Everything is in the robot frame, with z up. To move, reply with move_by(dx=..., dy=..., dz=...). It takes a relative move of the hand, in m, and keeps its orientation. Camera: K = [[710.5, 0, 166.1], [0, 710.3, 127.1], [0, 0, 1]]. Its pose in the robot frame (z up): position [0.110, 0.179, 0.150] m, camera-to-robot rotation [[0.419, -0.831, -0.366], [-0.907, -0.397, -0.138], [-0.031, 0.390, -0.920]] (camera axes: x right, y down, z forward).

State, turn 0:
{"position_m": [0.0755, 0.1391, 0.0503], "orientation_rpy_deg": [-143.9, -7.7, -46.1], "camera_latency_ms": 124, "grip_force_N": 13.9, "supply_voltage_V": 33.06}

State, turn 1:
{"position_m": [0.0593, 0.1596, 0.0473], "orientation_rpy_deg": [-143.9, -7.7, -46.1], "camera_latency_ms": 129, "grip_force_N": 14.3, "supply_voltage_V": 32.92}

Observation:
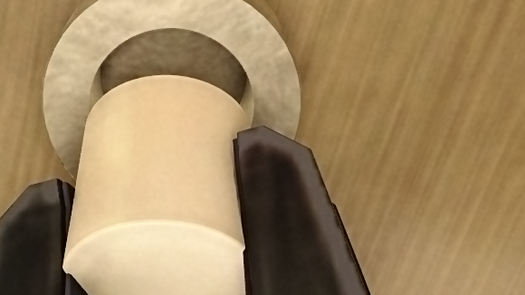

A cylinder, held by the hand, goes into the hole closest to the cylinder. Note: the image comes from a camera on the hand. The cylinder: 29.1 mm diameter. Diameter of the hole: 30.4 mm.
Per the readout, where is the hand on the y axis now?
0.1596
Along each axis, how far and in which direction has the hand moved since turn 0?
[-0.0162, 0.0205, -0.0030]
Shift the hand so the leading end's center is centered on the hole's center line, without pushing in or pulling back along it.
move_by(dx=0.0021, dy=0.0006, dz=0.0000)
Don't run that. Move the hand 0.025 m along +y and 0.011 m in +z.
move_by(dx=0.0000, dy=0.0250, dz=0.0110)
